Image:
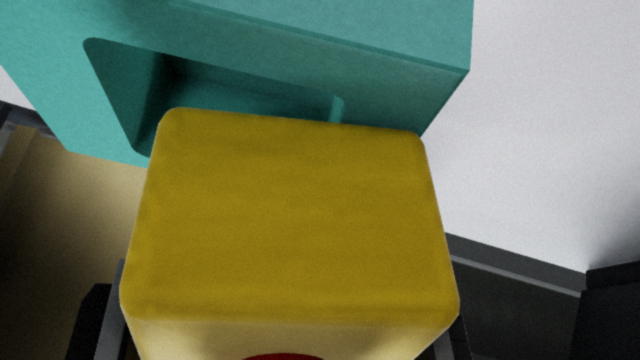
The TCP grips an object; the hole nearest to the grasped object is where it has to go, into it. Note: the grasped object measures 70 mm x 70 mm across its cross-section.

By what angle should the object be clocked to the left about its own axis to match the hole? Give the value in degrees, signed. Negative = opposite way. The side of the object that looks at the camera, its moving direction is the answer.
1
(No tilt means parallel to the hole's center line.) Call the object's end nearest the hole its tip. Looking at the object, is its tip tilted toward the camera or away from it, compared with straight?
away
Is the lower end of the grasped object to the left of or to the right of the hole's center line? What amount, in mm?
Right, 23.7 mm
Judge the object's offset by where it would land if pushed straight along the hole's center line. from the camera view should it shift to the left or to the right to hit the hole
to the left
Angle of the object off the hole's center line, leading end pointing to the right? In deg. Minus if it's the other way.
-8
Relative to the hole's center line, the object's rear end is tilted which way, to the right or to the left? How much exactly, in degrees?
Right, 8°
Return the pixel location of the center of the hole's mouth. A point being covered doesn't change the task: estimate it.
[221, 131]
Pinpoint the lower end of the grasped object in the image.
[284, 188]
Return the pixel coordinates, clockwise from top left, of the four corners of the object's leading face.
[170, 101], [417, 127], [358, 245], [182, 234]
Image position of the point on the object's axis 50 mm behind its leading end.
[281, 347]
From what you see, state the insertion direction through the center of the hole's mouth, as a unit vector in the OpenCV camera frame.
[0.17, -0.90, 0.41]
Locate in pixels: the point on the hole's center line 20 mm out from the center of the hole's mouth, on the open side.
[204, 187]
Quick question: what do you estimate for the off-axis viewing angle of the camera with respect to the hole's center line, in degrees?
63°
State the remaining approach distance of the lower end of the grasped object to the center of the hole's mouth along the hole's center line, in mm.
14.0 mm
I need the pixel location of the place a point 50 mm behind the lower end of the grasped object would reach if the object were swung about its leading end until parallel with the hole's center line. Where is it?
[246, 353]
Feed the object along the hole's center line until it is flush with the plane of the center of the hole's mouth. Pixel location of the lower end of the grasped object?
[292, 149]
